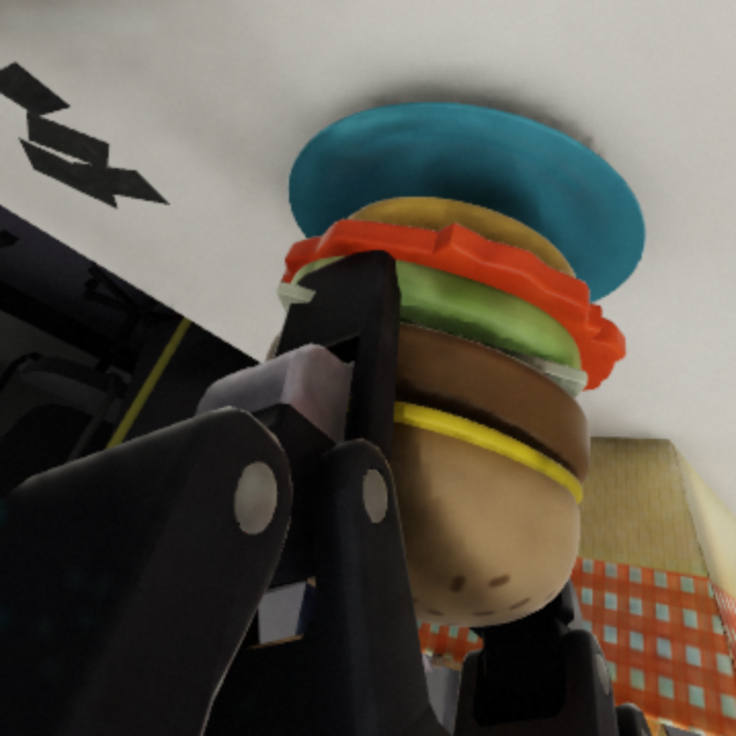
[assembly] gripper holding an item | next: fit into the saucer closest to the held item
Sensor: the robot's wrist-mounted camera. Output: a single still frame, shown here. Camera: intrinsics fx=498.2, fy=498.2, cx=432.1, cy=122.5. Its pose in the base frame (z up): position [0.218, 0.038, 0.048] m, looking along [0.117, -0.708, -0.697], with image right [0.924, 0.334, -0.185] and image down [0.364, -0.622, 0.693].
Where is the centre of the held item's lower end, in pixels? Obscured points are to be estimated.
(454, 263)
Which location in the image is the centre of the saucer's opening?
(458, 238)
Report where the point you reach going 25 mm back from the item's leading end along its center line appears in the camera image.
(433, 362)
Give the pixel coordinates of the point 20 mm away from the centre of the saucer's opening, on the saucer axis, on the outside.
(447, 305)
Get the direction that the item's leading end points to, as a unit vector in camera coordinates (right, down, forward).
[0.21, -0.70, 0.69]
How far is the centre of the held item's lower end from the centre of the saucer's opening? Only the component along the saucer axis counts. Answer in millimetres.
11 mm
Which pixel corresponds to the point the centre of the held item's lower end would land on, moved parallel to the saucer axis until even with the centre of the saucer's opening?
(460, 228)
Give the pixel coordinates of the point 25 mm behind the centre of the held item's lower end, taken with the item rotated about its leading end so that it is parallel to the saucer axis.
(436, 363)
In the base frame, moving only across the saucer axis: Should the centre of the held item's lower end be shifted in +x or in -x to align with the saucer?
+x
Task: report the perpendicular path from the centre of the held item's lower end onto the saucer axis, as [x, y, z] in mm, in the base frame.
[1.6, -4.9, 0.0]
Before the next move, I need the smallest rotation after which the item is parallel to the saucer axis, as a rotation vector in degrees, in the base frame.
[-1, 1, 0]
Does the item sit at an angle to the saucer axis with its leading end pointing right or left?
right
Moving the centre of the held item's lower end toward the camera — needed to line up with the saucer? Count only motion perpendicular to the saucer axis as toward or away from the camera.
no
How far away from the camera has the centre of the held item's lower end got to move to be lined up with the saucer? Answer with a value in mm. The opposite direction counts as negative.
5
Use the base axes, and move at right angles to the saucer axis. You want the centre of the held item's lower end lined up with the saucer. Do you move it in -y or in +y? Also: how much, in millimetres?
-y, 5 mm
